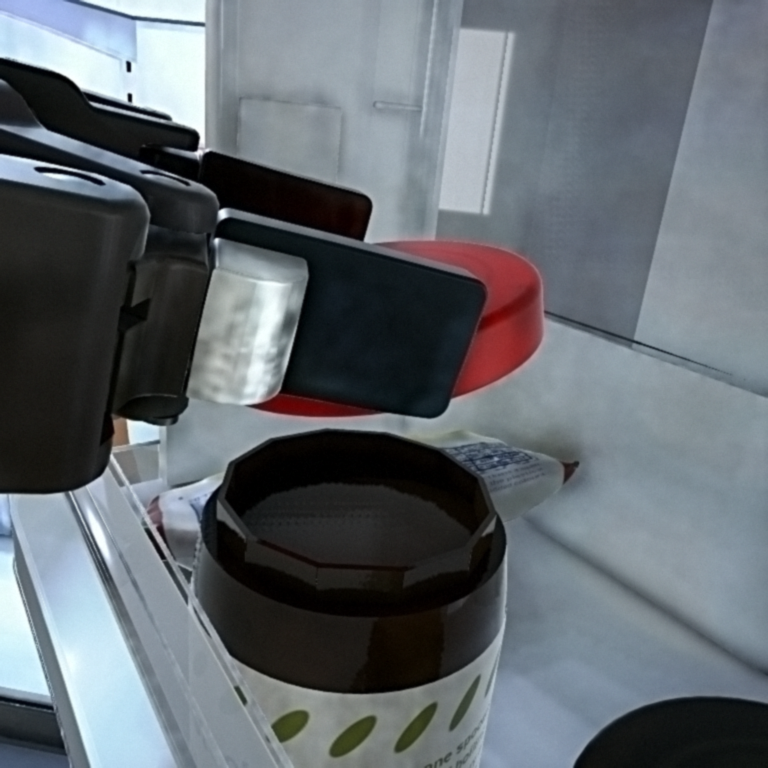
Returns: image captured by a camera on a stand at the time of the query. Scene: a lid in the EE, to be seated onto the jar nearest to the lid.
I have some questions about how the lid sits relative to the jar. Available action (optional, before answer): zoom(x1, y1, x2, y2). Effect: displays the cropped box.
zoom(140, 200, 610, 670)
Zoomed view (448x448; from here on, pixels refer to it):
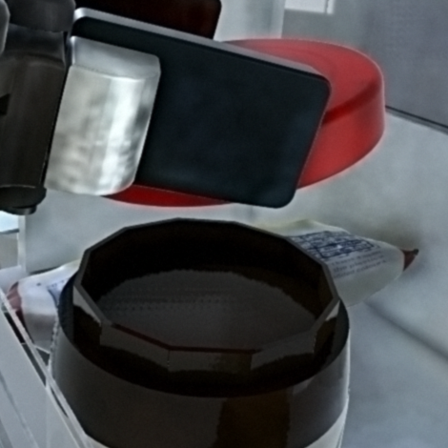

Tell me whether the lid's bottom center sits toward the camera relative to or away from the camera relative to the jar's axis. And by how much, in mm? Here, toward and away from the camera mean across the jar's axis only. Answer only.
away, 1 mm

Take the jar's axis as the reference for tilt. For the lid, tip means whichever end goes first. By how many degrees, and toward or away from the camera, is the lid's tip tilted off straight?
4 degrees, away from the camera.

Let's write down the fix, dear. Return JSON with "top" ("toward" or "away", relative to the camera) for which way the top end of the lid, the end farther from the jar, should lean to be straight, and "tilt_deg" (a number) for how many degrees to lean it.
{"top": "away", "tilt_deg": 4}

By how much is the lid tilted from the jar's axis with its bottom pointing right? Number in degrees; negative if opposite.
12

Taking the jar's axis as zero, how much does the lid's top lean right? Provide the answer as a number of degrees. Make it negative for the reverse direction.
-12
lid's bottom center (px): [222, 131]
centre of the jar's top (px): [208, 273]
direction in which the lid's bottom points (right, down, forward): [0.11, 0.90, 0.43]
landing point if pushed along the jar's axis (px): [208, 272]
